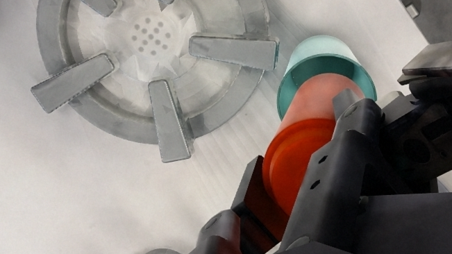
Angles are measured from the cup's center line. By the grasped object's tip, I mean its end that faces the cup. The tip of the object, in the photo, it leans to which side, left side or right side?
right
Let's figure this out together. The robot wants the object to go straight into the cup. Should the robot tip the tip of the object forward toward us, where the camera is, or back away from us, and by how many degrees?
Forward toward us, 6 degrees.
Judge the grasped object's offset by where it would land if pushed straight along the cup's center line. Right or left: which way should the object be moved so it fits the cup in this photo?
left
